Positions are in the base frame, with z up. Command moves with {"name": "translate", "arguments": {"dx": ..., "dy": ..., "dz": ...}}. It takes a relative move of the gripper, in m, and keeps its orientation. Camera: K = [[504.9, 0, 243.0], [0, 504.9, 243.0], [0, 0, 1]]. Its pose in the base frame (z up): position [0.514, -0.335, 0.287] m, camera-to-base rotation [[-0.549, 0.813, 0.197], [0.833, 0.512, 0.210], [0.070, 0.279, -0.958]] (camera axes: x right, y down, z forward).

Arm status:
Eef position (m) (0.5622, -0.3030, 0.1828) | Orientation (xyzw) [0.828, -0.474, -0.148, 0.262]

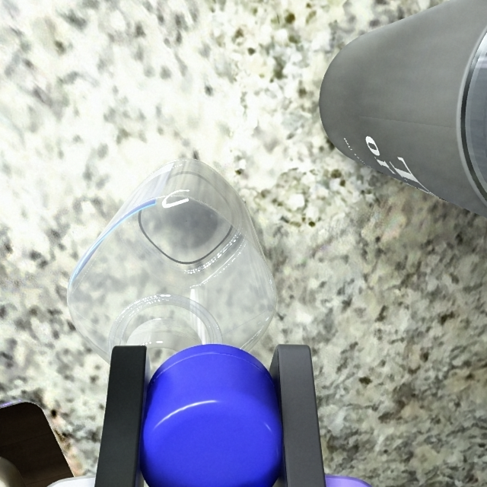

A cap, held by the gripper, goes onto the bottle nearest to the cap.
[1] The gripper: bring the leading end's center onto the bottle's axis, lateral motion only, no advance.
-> {"name": "translate", "arguments": {"dx": 0.0084, "dy": -0.0097, "dz": 0.0000}}
